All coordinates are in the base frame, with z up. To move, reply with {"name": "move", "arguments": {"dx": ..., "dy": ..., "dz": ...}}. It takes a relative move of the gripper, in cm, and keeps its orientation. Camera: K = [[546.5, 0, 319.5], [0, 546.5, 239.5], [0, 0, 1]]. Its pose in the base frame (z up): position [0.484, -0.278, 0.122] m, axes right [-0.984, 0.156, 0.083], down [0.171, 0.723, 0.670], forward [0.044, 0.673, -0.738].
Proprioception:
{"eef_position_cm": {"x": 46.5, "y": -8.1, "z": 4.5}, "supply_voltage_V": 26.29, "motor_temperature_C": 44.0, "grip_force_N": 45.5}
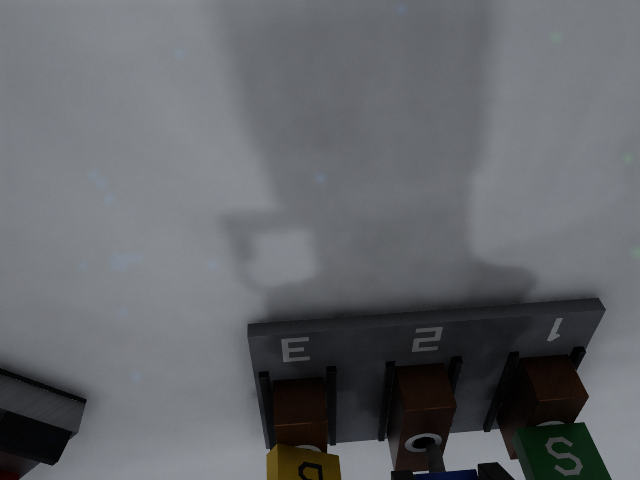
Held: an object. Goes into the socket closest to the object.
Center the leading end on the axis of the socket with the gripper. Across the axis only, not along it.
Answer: {"name": "move", "arguments": {"dx": 0.3, "dy": -0.2, "dz": 0.0}}
